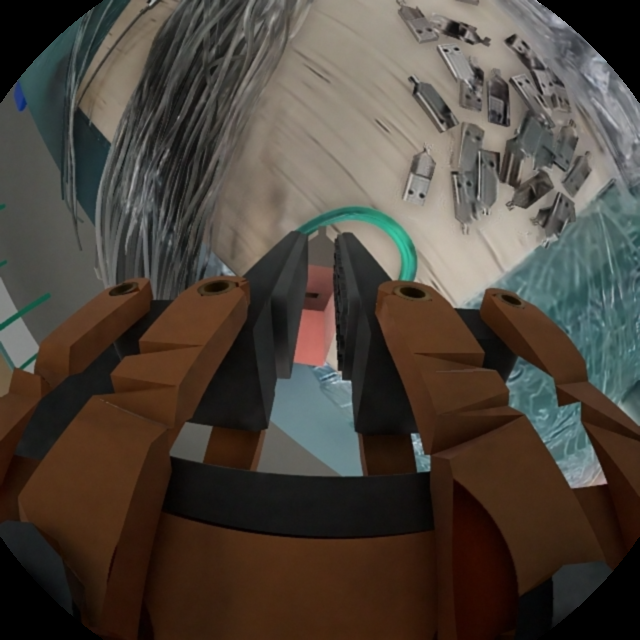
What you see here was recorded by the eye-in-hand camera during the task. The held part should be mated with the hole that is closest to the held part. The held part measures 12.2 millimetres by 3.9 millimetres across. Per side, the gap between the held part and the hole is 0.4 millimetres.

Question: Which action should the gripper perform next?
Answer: Tilt the held part's back end 16° to the far side, pivoting on its leading end. Shift the held part 0.0074 m left and 0.0006 m to the near side. Then guide it straight in.

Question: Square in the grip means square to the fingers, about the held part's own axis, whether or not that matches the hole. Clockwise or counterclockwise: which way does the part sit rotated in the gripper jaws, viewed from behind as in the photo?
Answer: Clockwise

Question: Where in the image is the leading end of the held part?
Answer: (320, 268)

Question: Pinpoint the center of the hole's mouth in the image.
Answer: (303, 294)

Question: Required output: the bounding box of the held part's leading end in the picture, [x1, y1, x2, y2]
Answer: [305, 264, 335, 273]

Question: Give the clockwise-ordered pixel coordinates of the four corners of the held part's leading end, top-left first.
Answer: (307, 264), (335, 268), (334, 273), (305, 269)

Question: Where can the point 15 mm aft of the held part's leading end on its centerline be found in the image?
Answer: (321, 236)

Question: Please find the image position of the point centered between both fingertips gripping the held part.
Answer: (320, 258)

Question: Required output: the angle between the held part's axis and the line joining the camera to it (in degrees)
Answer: 56°

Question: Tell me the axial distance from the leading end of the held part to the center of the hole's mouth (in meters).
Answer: 0.0115 m

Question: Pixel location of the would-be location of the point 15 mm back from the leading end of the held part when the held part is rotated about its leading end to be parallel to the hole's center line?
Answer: (320, 233)

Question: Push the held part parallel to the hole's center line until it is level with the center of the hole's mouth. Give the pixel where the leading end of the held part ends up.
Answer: (320, 293)
